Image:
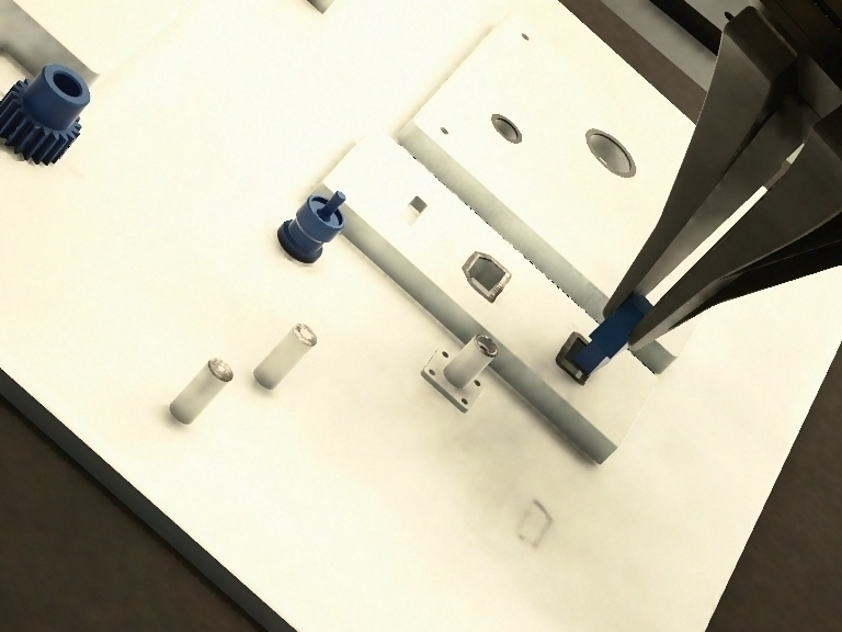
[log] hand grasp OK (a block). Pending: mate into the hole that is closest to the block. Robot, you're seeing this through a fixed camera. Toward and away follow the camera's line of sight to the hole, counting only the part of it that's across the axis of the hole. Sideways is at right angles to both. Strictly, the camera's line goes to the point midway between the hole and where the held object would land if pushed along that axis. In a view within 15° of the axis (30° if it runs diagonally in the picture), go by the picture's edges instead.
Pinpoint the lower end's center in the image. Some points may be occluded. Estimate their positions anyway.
(589, 362)
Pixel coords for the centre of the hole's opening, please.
(578, 357)
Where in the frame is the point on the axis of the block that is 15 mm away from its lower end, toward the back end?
(622, 329)
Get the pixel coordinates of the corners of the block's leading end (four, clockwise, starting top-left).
(571, 361), (593, 347), (608, 363), (586, 377)
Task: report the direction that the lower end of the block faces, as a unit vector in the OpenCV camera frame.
[-0.61, 0.66, 0.44]
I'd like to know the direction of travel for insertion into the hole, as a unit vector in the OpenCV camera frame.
[-0.59, 0.63, 0.51]
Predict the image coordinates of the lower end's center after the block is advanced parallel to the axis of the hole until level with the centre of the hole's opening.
(585, 366)
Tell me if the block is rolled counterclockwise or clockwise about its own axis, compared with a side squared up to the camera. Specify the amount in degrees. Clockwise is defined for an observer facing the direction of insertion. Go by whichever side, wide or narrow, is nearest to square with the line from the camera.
6° clockwise
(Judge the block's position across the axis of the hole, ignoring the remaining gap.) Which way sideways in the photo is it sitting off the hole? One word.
right
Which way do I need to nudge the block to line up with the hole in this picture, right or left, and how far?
Left, 3.3 mm
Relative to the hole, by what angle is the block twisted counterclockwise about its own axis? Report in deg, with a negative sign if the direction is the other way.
-12
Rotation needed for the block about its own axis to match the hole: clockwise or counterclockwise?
Counterclockwise
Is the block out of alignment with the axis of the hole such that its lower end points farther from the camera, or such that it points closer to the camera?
Closer
